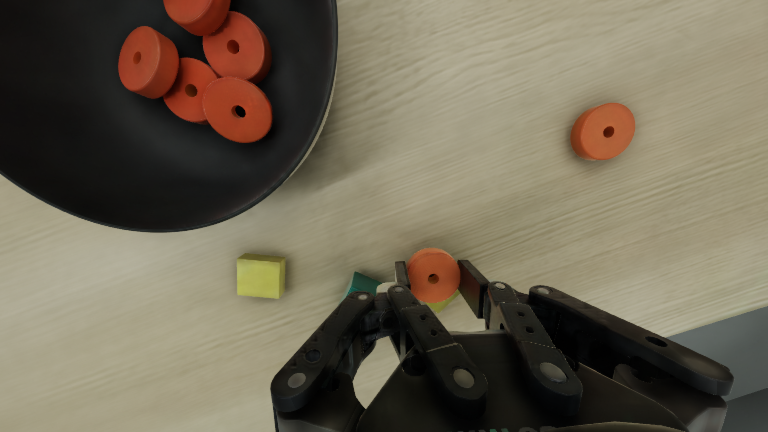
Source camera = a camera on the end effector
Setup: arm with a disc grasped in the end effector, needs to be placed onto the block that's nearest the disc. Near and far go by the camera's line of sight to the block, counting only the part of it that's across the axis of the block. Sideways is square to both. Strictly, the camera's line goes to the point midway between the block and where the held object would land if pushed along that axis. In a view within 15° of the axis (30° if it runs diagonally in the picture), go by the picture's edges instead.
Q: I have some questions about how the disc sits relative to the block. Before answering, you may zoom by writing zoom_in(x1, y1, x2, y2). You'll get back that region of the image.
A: zoom_in(360, 180, 510, 330)
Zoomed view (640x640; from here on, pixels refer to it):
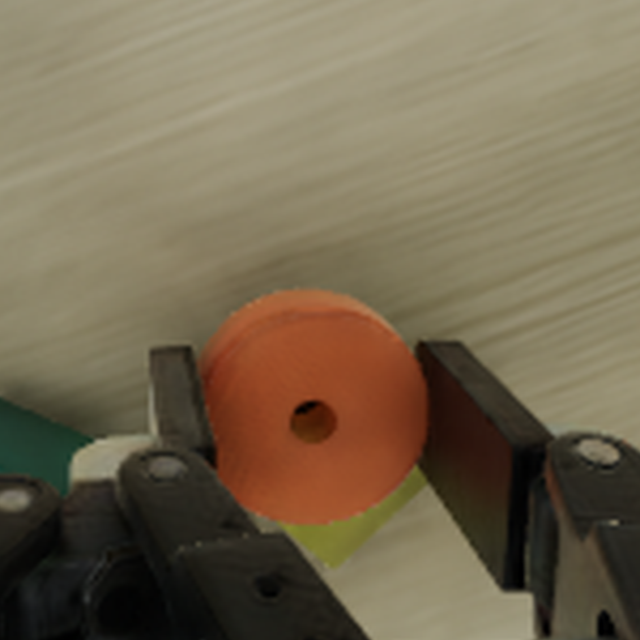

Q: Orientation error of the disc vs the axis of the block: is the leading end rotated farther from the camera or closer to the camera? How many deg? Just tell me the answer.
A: 1° farther

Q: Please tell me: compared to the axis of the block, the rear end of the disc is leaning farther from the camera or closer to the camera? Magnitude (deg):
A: 1° closer

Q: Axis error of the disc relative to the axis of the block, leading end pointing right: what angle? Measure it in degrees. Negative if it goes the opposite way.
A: -1

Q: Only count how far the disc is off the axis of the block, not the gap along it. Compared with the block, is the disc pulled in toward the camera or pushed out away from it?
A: Pulled in

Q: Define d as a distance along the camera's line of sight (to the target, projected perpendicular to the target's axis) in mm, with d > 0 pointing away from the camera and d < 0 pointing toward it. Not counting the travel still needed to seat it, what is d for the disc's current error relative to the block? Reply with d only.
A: -16.8

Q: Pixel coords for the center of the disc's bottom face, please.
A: [300, 392]

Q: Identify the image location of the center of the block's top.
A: [337, 462]

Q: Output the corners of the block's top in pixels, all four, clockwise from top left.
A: [210, 470], [340, 343], [464, 454], [335, 575]

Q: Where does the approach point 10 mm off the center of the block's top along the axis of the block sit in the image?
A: [352, 494]

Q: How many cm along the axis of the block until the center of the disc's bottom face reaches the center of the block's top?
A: 0.36 cm

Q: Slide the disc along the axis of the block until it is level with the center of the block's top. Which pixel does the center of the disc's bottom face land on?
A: [296, 383]

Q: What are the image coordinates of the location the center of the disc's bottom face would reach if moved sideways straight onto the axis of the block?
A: [343, 473]
